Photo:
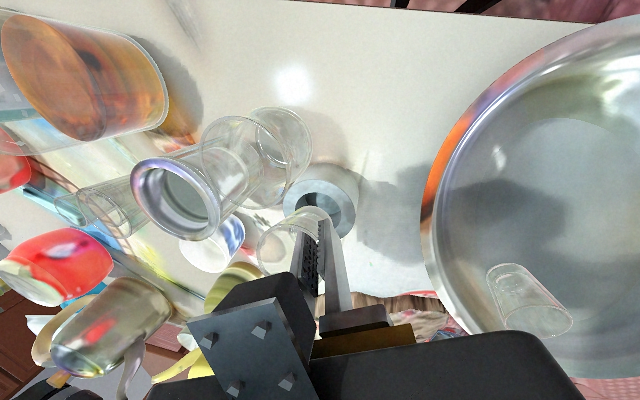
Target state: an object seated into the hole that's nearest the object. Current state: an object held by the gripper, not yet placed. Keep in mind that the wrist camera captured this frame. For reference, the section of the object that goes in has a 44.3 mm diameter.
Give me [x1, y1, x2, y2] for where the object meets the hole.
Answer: [240, 170, 400, 330]
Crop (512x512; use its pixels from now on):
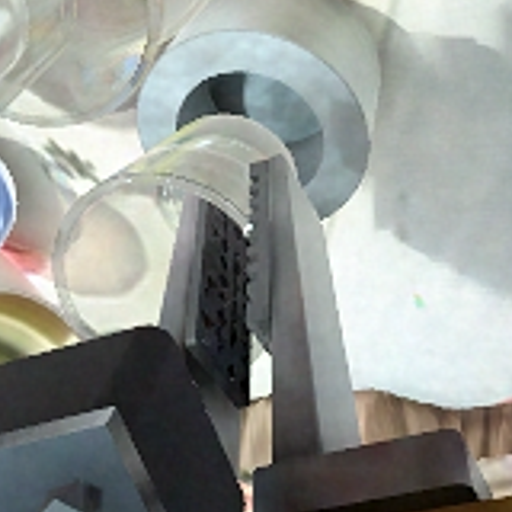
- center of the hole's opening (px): (248, 139)
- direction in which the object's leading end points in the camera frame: [0.21, -0.27, 0.94]
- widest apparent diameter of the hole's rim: 152 px
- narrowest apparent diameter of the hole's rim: 124 px
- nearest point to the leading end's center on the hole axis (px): (234, 172)
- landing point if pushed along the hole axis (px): (245, 145)
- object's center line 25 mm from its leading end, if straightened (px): (204, 237)

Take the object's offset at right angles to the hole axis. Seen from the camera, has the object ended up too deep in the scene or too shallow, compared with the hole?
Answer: Too deep

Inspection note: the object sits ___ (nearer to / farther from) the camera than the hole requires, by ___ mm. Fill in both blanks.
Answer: Farther from, 2 mm
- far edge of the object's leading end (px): (206, 232)
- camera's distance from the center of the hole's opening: 20.2 cm

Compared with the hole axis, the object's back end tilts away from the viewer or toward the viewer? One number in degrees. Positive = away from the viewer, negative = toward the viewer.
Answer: -12
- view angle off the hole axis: 36°
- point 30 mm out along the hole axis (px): (221, 201)
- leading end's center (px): (230, 178)
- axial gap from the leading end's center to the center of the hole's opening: 17 mm
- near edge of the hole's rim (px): (275, 78)
